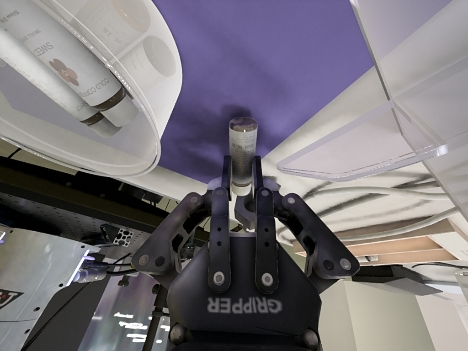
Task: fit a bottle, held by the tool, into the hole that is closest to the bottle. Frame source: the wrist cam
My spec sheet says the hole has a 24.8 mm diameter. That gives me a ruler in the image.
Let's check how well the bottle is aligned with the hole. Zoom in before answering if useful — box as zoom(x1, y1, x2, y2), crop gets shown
zoom(180, 130, 310, 260)
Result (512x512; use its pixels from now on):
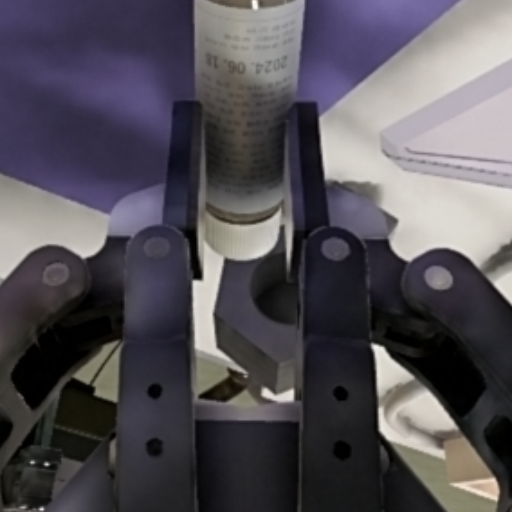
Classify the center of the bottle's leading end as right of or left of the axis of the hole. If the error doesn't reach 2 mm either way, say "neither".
Left
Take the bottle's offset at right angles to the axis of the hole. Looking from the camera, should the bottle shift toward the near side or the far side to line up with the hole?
Near side
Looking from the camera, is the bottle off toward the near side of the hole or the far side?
Far side
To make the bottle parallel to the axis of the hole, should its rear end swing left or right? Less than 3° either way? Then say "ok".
ok
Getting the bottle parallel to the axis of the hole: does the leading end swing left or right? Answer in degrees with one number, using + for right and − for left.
1
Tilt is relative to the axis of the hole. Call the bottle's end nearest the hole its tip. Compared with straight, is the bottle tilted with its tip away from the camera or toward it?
It's tilted with its tip toward the camera.
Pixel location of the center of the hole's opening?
(289, 287)
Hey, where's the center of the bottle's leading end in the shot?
(240, 234)
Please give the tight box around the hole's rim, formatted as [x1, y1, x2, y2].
[249, 251, 329, 324]
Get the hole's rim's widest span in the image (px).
81 px
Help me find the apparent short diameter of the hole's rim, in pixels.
72 px
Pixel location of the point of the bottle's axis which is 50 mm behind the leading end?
(246, 81)
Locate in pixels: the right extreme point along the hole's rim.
(330, 289)
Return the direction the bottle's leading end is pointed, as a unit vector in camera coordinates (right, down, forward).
[0.00, 0.78, 0.63]
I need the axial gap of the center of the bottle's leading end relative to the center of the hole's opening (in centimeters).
2.64 cm
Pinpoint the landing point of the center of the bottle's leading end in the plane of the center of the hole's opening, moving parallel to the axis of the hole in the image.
(241, 276)
